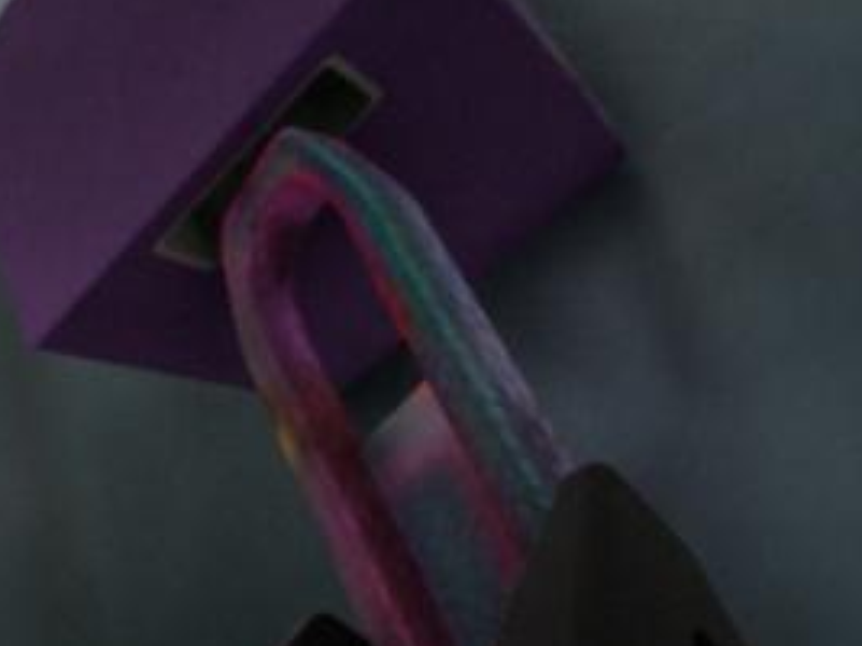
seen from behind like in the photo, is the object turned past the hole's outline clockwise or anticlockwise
anticlockwise

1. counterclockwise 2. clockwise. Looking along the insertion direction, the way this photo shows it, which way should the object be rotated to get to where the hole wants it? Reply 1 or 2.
2
